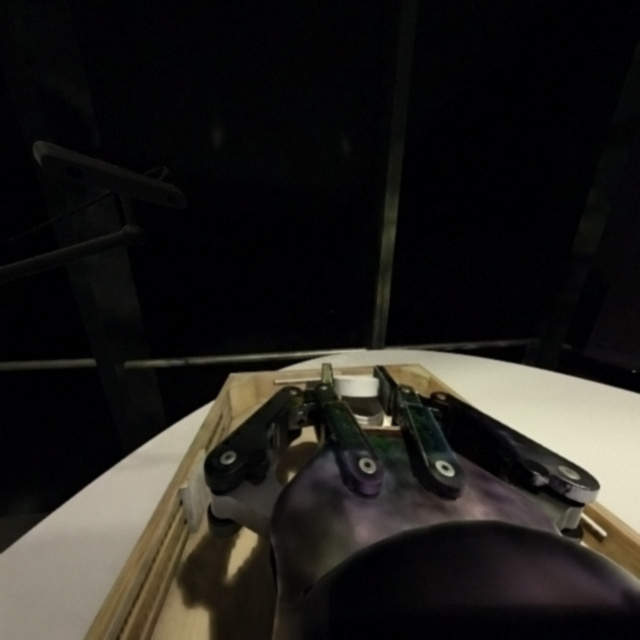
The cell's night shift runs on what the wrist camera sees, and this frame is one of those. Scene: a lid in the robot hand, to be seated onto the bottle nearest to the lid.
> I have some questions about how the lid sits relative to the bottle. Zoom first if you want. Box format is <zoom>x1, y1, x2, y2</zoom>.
<zoom>310, 340, 420, 450</zoom>
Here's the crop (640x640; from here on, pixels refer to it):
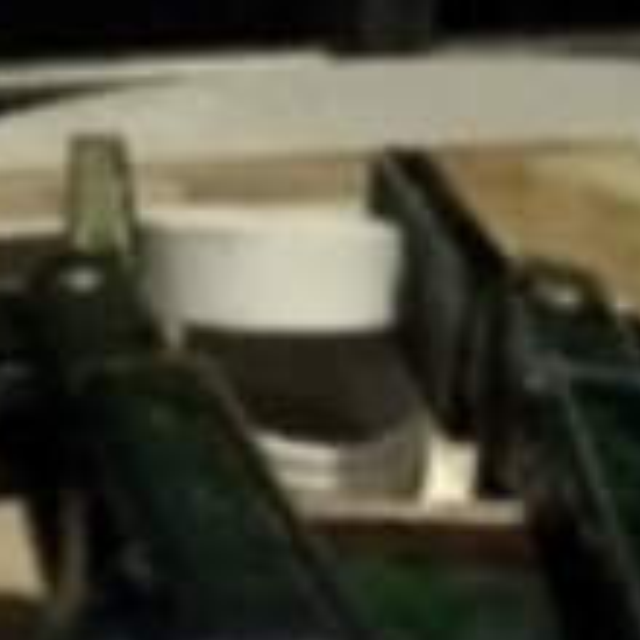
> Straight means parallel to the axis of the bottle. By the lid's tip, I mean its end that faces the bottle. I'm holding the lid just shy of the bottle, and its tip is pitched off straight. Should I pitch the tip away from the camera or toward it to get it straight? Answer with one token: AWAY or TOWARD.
AWAY
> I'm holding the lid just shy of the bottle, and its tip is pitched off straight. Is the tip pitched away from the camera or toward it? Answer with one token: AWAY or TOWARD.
TOWARD
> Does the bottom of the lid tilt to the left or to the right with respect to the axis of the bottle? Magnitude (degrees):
5.9° right
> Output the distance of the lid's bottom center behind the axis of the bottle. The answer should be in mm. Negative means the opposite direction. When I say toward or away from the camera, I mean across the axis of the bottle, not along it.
-5
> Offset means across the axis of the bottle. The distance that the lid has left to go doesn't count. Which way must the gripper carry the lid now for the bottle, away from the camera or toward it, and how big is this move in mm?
Away from the camera, 5 mm.
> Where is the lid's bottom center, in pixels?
[252, 306]
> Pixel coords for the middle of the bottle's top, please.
[301, 362]
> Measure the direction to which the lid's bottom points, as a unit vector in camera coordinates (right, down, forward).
[-0.03, 0.98, -0.21]
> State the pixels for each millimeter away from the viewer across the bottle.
4.7
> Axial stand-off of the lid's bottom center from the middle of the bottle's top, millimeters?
11 mm
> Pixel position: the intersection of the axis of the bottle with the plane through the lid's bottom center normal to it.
[308, 293]
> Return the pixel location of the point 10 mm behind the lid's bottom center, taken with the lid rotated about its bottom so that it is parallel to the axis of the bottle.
[258, 241]
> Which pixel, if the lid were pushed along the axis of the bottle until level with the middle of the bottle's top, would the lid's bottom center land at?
[247, 375]
